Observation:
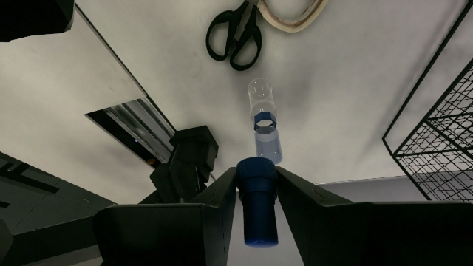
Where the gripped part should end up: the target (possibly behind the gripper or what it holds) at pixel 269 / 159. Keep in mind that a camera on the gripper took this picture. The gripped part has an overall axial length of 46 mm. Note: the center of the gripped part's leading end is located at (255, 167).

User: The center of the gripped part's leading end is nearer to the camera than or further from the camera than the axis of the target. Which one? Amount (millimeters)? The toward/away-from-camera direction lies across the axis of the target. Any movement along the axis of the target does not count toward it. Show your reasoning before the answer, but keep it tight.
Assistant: Leading end at (255, 167), target at (269, 159)
Gap along the axis ≈ 11.6 mm
Pushed straight on, it lands at (254, 154)
Its miss has a component of 6.1 px nearer to the camera
Scale that way ≈ 0.75 px/mm
Offset = 6.1 / 0.75 = 8.1 mm
Answer: 8.1 mm nearer
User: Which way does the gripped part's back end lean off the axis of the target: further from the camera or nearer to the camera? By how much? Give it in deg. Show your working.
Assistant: Leading end at (255, 167)
30 mm back along its center line: (258, 212)
If it were straight, that would be at (258, 212)
The difference has a component of 0.3 px further from the camera
At about 0.58 px/mm, that's 0.3 / 0.58 = 0.5 mm
Its back end leans asin(0.5 / 30) = 1° that way, so its leading end points nearer to the camera
Answer: 1° further
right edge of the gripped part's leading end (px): (274, 166)
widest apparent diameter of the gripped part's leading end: 39 px
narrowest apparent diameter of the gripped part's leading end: 20 px
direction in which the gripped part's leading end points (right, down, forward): [0.02, -0.72, 0.70]
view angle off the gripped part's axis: 59°
